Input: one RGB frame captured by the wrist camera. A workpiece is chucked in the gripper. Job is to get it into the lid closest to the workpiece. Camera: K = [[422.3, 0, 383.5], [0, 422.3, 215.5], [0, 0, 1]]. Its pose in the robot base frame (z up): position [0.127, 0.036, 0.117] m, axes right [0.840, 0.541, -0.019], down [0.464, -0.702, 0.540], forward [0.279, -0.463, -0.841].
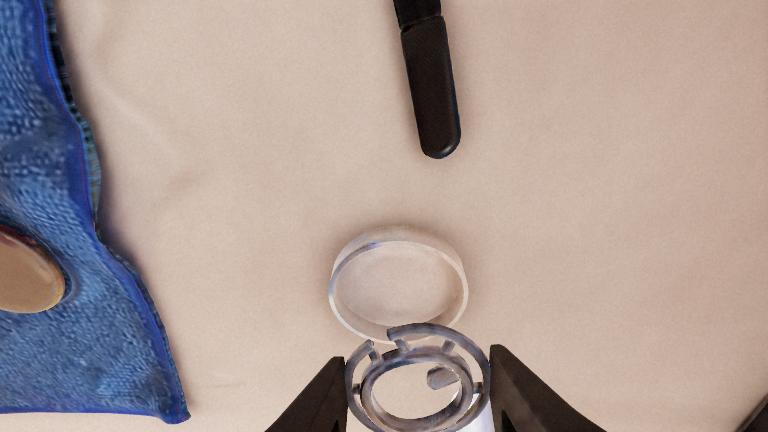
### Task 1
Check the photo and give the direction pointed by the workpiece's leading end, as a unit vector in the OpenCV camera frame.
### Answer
[0.03, -0.42, 0.91]
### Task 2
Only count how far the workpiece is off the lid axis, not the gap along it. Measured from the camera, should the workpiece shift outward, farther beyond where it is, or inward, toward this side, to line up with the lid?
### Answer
Outward
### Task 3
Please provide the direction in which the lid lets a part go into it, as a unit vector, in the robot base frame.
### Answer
[0.00, 0.00, -1.00]
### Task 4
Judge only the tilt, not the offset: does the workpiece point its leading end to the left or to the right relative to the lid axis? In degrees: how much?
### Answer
Right, 1°
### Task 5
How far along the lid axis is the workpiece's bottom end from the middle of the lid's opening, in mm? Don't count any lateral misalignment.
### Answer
37 mm
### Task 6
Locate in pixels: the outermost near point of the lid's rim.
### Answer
[396, 244]
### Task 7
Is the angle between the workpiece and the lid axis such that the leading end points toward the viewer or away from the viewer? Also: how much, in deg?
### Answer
Away, 8°
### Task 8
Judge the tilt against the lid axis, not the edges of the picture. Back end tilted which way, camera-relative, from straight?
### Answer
Toward the camera.
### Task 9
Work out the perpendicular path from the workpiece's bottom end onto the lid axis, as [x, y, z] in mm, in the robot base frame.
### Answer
[-0.1, -6.7, 0.0]
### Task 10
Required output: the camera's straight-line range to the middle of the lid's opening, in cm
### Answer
14.7 cm
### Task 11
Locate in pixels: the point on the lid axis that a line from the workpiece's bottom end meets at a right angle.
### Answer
[399, 394]
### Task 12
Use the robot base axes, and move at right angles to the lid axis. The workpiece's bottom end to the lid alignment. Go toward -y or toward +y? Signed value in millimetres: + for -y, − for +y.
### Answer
7
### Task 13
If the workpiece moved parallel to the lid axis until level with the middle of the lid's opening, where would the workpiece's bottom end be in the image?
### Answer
[409, 285]
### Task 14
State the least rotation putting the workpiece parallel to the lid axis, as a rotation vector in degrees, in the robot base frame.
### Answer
[6, 5, 0]
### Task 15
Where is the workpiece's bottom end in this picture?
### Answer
[414, 381]
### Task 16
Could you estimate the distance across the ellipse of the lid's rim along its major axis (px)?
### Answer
131 px
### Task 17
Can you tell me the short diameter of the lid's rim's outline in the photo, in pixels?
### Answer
96 px
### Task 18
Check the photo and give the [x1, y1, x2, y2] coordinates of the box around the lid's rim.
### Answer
[333, 244, 463, 341]
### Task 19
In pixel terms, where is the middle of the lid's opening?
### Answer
[398, 297]
